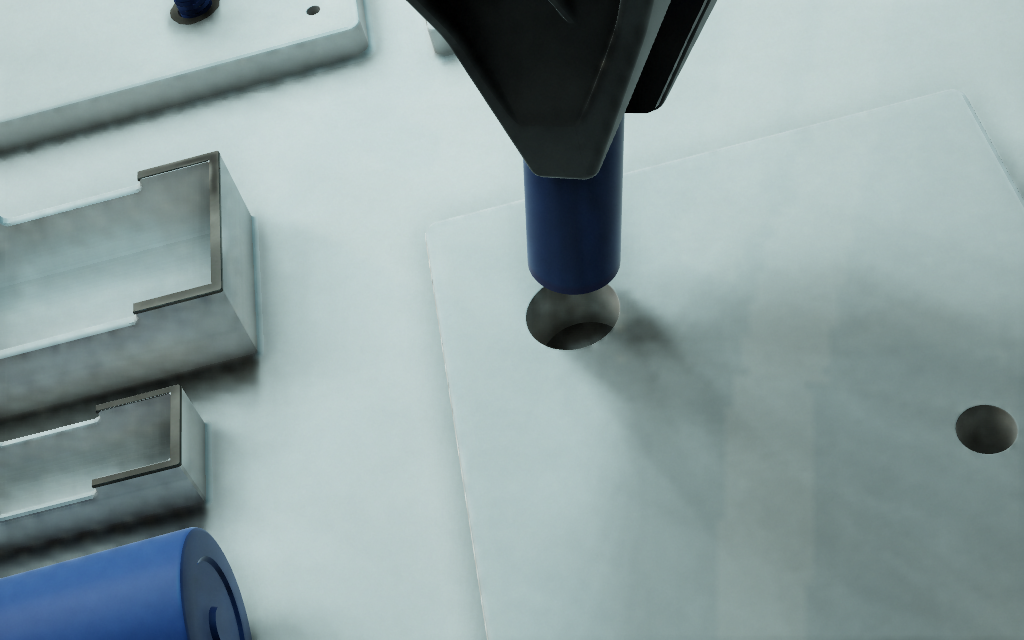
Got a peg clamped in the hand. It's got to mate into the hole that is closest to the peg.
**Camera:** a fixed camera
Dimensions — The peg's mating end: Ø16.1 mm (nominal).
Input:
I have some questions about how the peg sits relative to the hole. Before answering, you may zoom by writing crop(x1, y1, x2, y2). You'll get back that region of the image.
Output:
crop(470, 120, 710, 360)
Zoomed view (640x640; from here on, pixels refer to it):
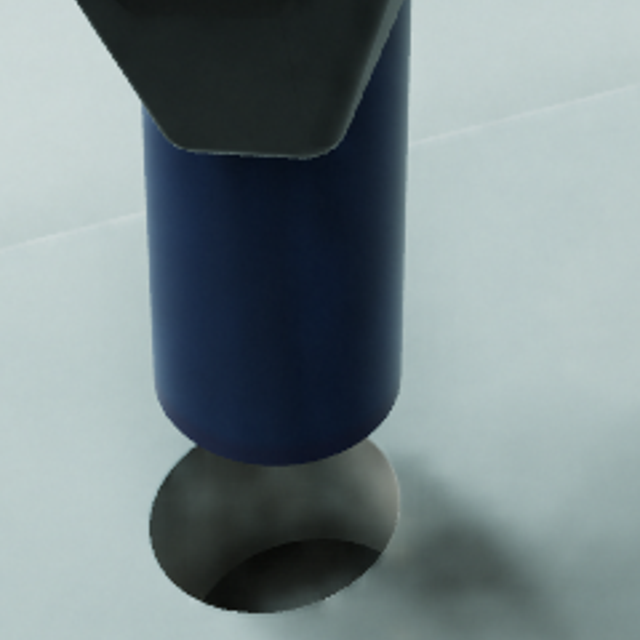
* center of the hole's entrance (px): (273, 510)
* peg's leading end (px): (277, 377)
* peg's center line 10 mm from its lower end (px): (276, 270)
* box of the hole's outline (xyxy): [150, 414, 398, 611]
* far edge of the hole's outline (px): (249, 419)
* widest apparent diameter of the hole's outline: 251 px
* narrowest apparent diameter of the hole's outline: 191 px
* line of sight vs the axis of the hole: 40°
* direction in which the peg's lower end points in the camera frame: [0.04, 0.65, 0.76]
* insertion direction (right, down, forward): [0.20, 0.62, 0.76]
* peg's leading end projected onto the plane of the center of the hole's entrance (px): (305, 485)
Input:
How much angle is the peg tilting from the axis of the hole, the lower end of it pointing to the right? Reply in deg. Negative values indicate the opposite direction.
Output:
-10
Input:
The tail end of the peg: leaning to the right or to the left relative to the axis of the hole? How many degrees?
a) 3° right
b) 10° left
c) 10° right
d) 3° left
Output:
c
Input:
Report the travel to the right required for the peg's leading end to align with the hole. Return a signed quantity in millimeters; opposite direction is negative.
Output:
-2
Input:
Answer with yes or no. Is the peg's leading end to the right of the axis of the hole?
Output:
yes
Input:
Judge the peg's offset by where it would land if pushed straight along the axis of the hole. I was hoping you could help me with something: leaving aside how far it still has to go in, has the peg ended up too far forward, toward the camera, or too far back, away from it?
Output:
back
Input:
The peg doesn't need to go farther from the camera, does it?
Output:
No, it doesn't.
